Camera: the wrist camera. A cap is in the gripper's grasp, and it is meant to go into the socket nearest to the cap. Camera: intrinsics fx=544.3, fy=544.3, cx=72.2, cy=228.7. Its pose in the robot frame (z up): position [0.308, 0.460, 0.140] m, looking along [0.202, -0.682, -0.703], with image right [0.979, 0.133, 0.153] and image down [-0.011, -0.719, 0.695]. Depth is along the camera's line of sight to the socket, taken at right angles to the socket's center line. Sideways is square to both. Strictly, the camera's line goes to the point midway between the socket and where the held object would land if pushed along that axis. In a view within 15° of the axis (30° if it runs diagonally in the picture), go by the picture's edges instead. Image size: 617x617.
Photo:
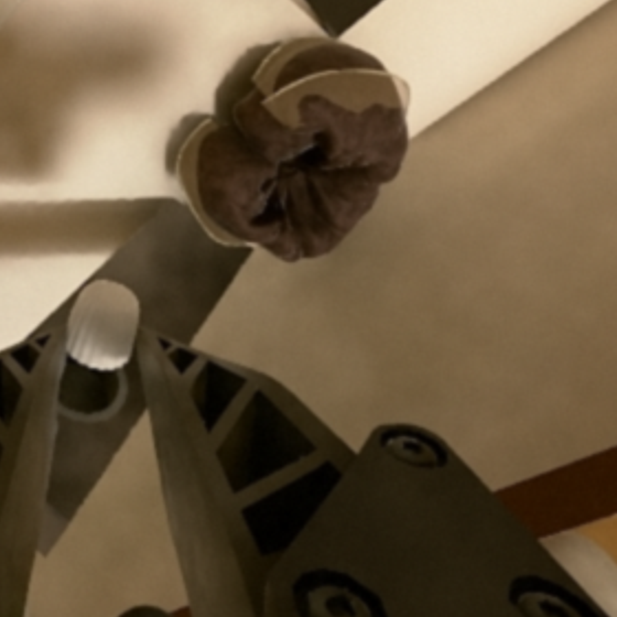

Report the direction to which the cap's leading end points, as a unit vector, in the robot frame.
[-0.11, -0.97, 0.23]

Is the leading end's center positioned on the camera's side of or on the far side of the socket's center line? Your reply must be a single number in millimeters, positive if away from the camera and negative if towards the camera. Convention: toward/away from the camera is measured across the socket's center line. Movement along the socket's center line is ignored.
0.3

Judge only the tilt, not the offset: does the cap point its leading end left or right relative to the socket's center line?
Right

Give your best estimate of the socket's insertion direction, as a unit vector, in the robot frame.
[-0.14, -0.99, 0.00]

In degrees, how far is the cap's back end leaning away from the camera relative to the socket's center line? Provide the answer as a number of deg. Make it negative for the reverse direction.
11

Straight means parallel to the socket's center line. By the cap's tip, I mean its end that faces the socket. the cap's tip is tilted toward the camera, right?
yes
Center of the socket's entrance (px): (82, 377)
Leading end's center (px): (96, 344)
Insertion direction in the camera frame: [-0.27, 0.71, 0.65]
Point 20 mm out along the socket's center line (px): (108, 326)
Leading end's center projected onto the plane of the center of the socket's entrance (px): (81, 375)
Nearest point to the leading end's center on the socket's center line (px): (98, 346)
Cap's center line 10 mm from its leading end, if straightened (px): (110, 317)
